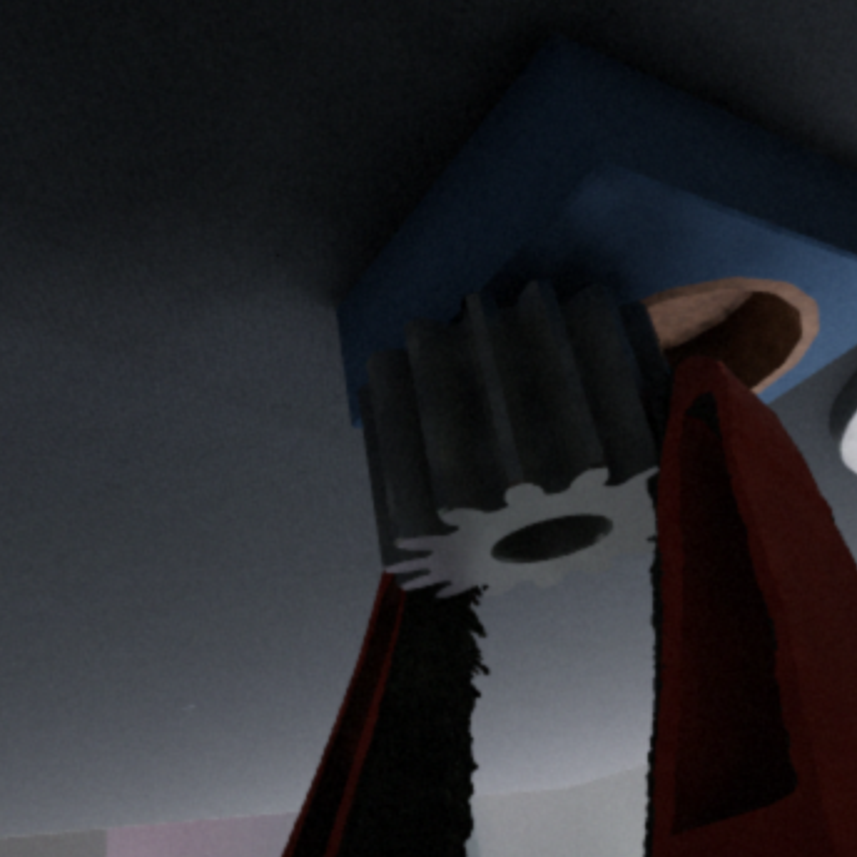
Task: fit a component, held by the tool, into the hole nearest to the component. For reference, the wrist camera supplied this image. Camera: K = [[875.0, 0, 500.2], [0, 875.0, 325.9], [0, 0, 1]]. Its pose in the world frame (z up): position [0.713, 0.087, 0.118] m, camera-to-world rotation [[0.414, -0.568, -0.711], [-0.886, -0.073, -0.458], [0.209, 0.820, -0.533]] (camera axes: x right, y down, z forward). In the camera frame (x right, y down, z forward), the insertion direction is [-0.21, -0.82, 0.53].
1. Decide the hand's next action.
Move the component 23.8 mm right and 24.5 mm away from the camera. Then slide it straight in.
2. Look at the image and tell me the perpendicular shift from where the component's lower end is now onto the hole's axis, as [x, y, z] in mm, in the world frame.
[-4.1, -33.9, 0.0]
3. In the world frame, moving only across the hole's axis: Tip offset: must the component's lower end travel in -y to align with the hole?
yes
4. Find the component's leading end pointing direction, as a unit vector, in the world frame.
[0.01, 0.00, -1.00]
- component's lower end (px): (509, 369)
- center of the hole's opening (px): (674, 368)
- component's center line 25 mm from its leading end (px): (552, 538)
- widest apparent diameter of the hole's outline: 267 px
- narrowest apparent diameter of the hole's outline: 118 px
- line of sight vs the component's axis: 61 deg
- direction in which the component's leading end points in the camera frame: [-0.21, -0.82, 0.53]
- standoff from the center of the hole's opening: 4.7 mm
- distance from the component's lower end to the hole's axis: 34.2 mm
